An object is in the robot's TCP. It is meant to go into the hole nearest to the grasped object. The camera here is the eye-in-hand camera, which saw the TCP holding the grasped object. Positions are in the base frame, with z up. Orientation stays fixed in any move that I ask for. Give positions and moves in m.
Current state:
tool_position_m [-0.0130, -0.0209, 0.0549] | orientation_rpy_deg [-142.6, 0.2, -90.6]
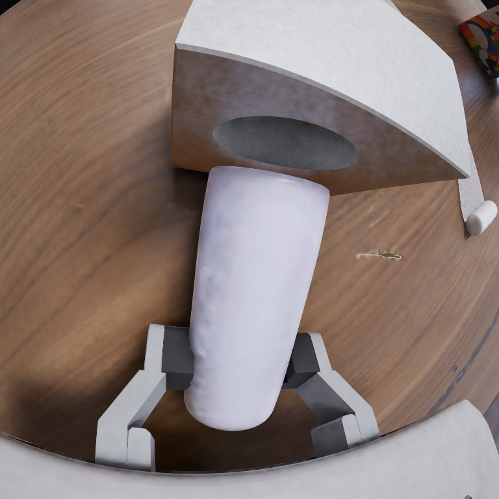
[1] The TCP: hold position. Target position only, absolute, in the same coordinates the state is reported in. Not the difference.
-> [-0.0130, -0.0209, 0.0549]
